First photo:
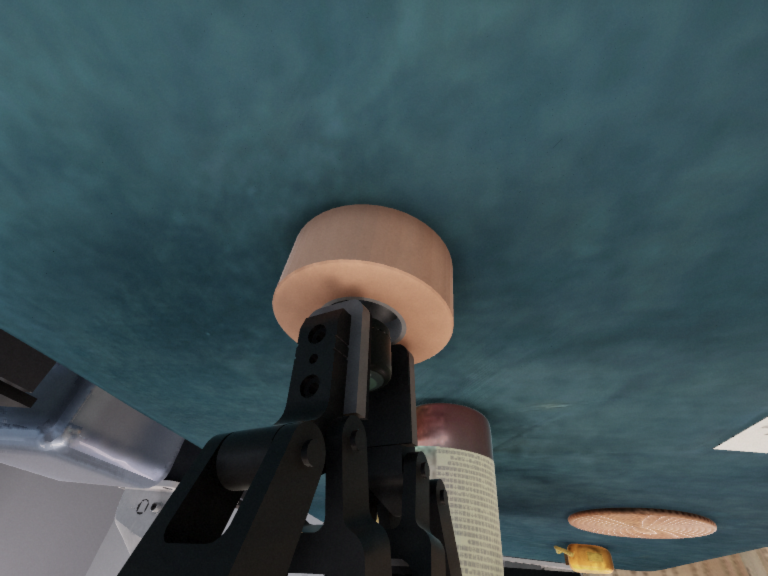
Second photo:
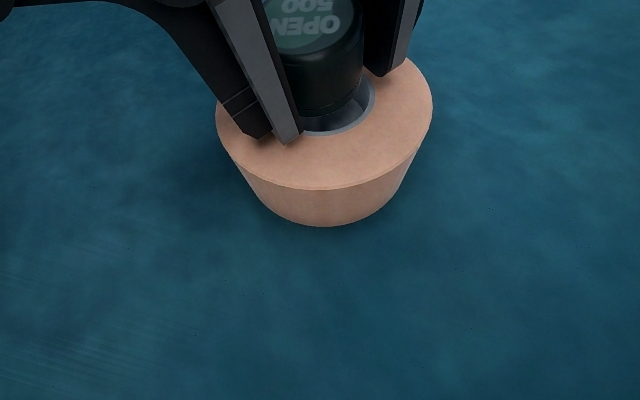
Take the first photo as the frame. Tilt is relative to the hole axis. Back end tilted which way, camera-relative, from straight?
Away from the camera.
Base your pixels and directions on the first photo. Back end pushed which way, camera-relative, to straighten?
Toward the camera.
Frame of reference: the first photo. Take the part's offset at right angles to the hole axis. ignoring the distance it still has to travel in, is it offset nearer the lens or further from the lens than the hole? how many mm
further from the lens, 2 mm
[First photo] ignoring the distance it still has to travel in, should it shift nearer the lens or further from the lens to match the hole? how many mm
nearer the lens, 2 mm
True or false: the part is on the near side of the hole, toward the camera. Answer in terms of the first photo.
False
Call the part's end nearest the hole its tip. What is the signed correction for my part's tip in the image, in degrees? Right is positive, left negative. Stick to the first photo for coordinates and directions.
7.9°
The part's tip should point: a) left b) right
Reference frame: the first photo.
b
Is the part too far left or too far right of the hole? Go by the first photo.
left
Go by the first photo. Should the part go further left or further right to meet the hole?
right
